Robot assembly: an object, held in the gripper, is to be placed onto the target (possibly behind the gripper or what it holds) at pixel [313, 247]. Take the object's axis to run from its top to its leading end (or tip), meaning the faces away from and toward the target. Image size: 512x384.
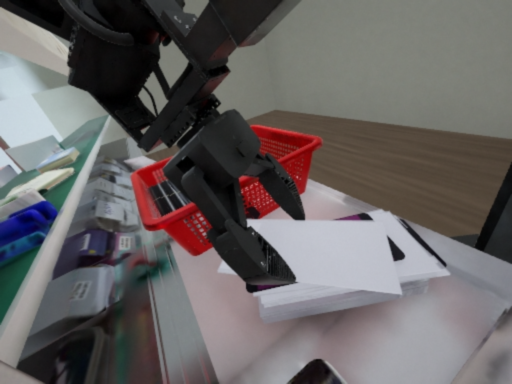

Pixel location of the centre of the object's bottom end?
[300, 246]
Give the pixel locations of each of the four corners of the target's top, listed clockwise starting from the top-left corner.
[243, 240], [366, 211], [408, 257], [246, 294]
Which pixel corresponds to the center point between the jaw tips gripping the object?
[305, 255]
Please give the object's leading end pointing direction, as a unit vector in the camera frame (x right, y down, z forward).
[0.23, 0.82, 0.52]
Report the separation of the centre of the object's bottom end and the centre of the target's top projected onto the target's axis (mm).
3 mm
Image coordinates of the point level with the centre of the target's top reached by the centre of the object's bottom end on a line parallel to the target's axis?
[301, 248]
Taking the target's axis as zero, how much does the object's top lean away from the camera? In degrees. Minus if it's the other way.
-1
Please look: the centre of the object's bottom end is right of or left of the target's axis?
Left
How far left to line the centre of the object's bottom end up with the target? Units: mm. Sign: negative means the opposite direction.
-14
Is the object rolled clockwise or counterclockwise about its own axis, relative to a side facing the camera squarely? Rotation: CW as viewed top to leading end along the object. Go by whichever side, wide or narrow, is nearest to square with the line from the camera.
Clockwise
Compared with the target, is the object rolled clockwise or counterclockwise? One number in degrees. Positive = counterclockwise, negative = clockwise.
-22
